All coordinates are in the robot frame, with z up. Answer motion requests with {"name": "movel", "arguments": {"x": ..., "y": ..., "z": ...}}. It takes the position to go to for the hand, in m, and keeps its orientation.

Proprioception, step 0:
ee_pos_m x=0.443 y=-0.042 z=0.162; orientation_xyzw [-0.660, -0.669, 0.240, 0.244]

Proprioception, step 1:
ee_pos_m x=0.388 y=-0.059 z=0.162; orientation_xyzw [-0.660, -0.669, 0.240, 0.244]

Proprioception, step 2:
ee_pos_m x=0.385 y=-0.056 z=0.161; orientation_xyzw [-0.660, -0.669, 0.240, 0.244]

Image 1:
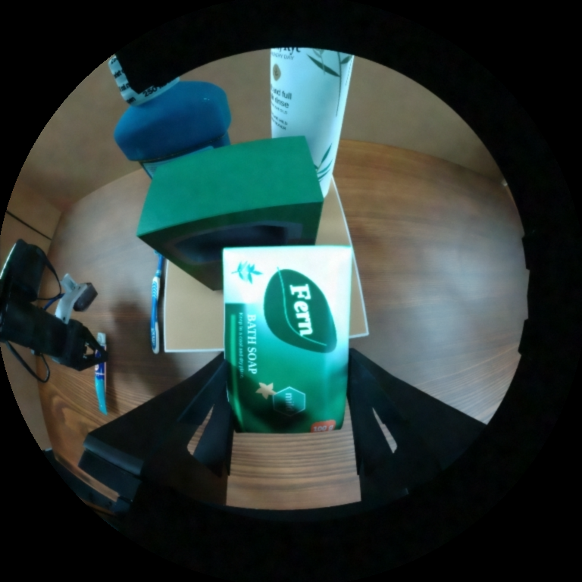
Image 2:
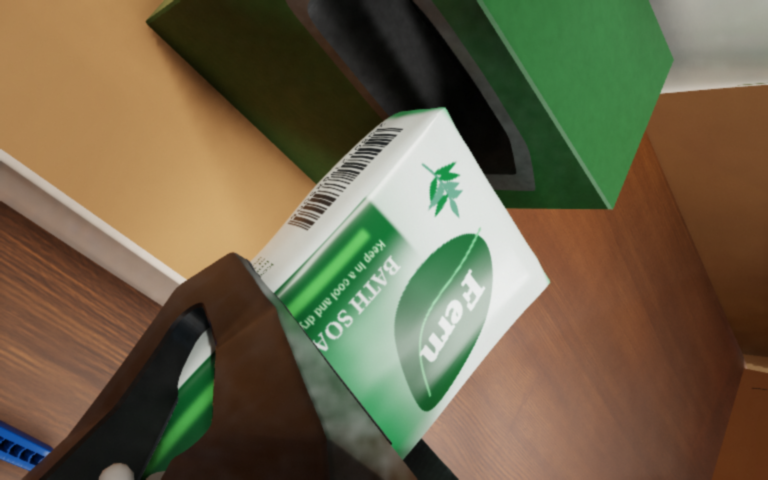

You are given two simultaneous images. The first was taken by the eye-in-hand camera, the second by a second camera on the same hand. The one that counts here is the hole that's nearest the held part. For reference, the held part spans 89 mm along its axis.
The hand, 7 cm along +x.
{"name": "movel", "arguments": {"x": 0.455, "y": -0.056, "z": 0.161}}
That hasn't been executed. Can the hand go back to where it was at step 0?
{"name": "movel", "arguments": {"x": 0.443, "y": -0.042, "z": 0.162}}
